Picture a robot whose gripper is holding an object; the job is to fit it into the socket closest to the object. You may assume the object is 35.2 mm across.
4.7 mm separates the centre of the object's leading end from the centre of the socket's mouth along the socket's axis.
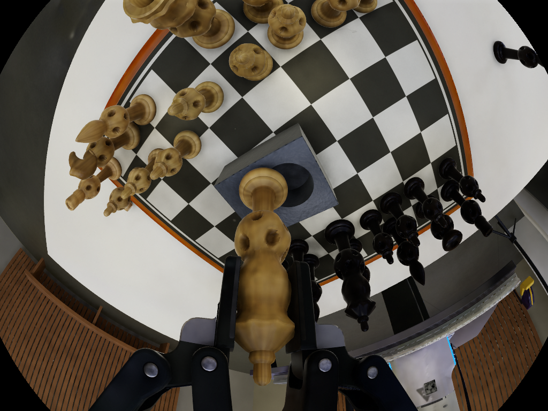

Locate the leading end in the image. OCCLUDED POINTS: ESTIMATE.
(263, 188)
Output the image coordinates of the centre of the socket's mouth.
(288, 186)
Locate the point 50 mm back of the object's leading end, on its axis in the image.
(263, 236)
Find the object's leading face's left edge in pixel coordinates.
(239, 188)
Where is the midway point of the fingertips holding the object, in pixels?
(264, 268)
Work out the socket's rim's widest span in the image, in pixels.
51 px
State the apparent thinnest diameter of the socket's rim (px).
44 px
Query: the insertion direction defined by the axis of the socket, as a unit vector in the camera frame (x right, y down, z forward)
[0.03, -0.58, 0.81]
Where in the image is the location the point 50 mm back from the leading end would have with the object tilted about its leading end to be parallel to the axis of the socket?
(256, 236)
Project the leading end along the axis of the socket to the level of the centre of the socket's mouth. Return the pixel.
(263, 185)
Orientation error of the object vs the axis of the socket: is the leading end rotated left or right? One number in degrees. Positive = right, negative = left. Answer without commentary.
-4.3
